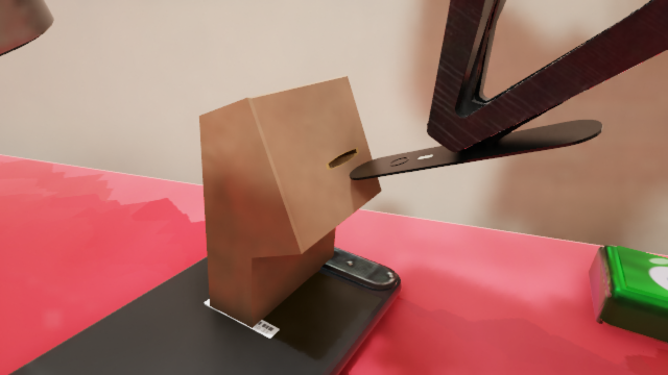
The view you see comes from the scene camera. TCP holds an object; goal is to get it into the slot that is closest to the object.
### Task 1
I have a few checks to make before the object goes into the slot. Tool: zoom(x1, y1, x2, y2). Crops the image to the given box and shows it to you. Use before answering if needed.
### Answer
zoom(230, 0, 520, 290)
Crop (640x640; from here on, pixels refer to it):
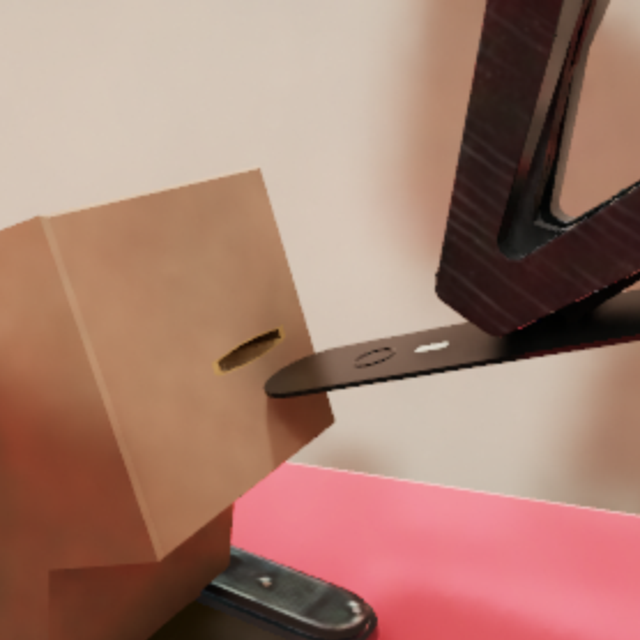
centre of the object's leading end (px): (272, 379)
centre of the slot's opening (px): (251, 350)
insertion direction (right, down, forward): [-0.81, 0.15, 0.57]
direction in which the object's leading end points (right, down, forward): [-0.81, 0.13, 0.57]
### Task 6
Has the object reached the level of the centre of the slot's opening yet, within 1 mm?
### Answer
yes
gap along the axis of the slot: 0.6 mm
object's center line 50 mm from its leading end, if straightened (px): (606, 312)
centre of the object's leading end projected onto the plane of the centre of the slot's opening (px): (268, 380)
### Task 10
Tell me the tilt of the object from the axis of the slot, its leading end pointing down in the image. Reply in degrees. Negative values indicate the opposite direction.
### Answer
-1
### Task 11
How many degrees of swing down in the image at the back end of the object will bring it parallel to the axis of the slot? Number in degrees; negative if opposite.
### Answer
-1
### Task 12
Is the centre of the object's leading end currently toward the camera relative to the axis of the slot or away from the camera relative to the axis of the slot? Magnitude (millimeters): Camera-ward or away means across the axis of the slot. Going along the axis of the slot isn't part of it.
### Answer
away, 3.2 mm
